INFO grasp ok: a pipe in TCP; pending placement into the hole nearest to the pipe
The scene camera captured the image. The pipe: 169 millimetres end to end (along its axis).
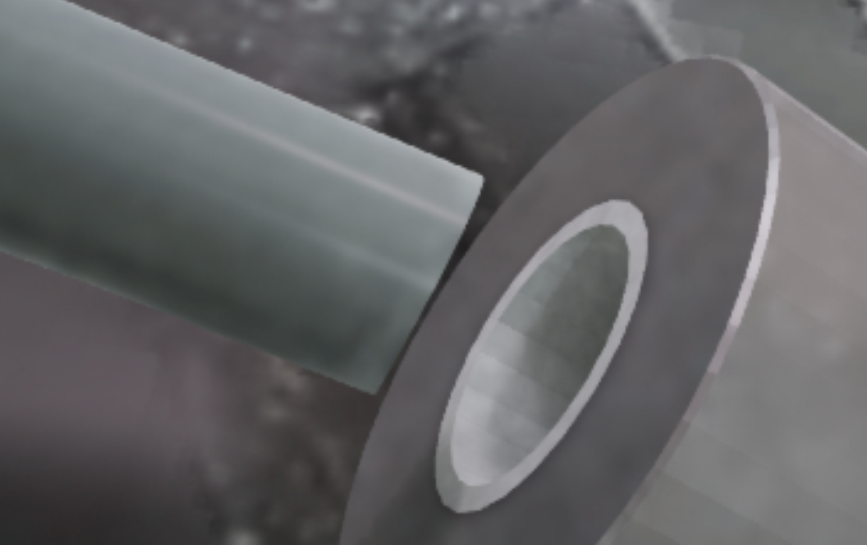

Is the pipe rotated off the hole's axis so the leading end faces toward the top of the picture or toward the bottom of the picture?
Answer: Up
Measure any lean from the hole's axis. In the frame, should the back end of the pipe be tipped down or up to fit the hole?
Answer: up
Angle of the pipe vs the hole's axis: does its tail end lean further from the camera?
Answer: Yes
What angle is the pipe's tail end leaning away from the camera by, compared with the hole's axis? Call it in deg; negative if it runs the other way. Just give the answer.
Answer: 13
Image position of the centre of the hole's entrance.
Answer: [538, 351]
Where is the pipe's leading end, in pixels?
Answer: [436, 287]
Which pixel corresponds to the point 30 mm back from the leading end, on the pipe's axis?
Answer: [95, 154]
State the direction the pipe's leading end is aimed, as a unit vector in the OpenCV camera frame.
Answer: [0.87, 0.38, 0.32]
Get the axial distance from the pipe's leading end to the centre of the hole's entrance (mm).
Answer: 11.7 mm
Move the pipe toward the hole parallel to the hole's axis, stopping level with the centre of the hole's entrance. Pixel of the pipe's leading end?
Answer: [543, 348]
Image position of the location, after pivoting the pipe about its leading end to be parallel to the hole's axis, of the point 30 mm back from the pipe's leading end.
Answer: [123, 109]
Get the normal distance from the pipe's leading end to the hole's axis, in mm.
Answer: 0.9 mm
